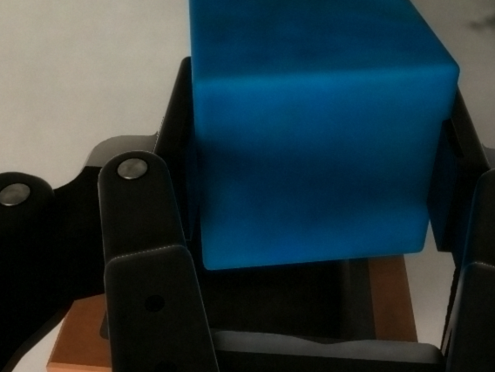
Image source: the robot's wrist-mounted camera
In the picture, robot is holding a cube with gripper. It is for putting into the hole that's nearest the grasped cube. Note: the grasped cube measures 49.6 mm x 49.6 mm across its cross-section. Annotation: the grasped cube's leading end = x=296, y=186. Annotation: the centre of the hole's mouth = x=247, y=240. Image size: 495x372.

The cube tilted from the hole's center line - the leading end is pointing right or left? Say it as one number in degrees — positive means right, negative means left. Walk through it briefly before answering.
Leading end at x=296, y=186
30 mm back along its center line: x=301, y=89
If it were straight, that would be at x=303, y=89
The difference has a component of 1.9 px left
At about 4.37 px/mm, that's 1.9 / 4.37 = 0.4 mm
Its tail end leans asin(0.4 / 30) = 1° that way, so its leading end points right
Answer: 1

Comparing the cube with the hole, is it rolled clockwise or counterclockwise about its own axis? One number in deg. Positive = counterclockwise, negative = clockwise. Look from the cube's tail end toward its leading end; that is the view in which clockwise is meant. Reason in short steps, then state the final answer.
Across its leading end, its midline runs from x=199, y=193 to x=391, y=179
Matched to the hole, that would run from x=200, y=181 to x=395, y=192
So it's rolled about 10° counterclockwise
Answer: 10

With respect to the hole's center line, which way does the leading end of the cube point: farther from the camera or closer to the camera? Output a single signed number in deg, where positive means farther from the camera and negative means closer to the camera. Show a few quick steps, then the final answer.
Leading end at x=296, y=186
30 mm back along its center line: x=301, y=89
If it were straight, that would be at x=303, y=89
The difference has a component of 0.8 px farther from the camera
At about 2.48 px/mm, that's 0.8 / 2.48 = 0.3 mm
Its tail end leans asin(0.3 / 30) = 1° that way, so its leading end points closer to the camera
Answer: -1

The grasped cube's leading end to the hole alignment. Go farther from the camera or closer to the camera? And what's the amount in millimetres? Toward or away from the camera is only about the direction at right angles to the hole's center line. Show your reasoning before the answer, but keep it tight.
Leading end at x=296, y=186, hole at x=247, y=240
Gap along the axis ≈ 16.6 mm
Pushed straight in, it lands at x=293, y=232
Its miss has a component of 10.8 px farther from the camera
Scale that way ≈ 2.9 px/mm
Offset = 10.8 / 2.9 = 3.7 mm
Answer: closer, 3.7 mm

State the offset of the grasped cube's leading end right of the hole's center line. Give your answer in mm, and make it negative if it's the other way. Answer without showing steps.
12.3

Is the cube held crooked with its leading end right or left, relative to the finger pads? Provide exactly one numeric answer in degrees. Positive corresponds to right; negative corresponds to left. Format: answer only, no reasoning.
0

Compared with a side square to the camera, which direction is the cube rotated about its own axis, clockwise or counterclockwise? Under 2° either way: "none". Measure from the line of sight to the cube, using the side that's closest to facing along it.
counterclockwise

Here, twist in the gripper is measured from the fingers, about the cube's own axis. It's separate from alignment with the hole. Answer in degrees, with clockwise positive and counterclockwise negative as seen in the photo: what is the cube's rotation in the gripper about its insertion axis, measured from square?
-10°

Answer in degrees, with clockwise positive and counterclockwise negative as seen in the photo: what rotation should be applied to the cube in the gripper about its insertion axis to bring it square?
+10°

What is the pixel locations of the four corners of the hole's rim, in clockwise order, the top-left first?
x=167, y=166, x=342, y=177, x=354, y=340, x=123, y=321

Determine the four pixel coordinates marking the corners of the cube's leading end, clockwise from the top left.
x=196, y=132, x=366, y=121, x=424, y=255, x=203, y=273

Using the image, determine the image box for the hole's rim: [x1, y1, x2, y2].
[123, 166, 354, 340]

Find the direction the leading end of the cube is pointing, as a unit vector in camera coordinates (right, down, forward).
[0.01, 0.86, 0.51]

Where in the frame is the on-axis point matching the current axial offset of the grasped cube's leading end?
x=247, y=194
